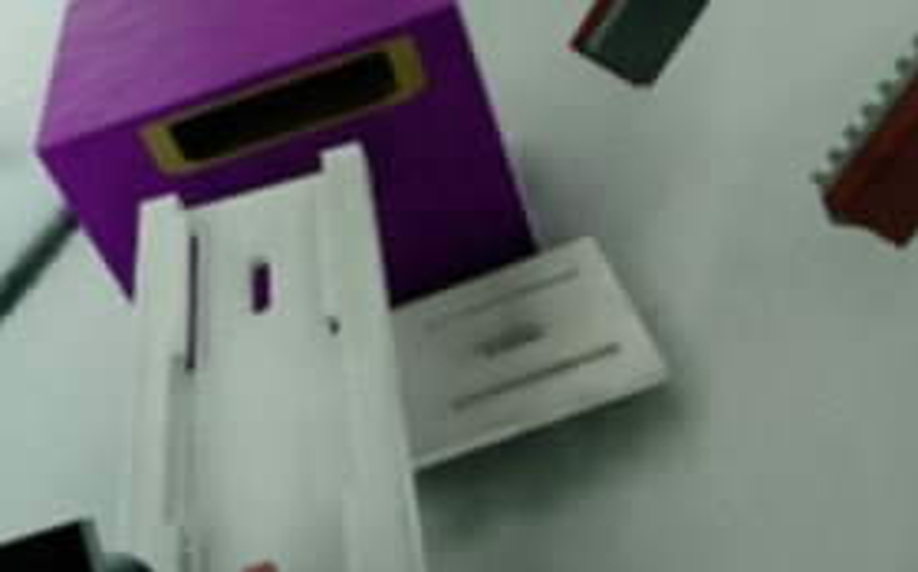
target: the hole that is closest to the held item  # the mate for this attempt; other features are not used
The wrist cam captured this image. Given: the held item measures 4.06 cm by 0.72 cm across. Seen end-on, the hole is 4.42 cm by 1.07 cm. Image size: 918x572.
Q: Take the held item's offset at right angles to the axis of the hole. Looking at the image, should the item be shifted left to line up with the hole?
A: No
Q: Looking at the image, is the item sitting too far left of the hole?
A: Yes
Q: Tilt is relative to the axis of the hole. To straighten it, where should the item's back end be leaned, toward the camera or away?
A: It should be leaned toward the camera.
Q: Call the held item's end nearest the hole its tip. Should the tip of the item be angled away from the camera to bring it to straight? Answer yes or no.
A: yes
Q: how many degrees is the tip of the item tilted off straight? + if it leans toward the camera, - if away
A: +4°
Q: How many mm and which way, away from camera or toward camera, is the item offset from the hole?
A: 1 mm away from the camera.
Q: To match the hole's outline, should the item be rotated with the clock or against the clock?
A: against
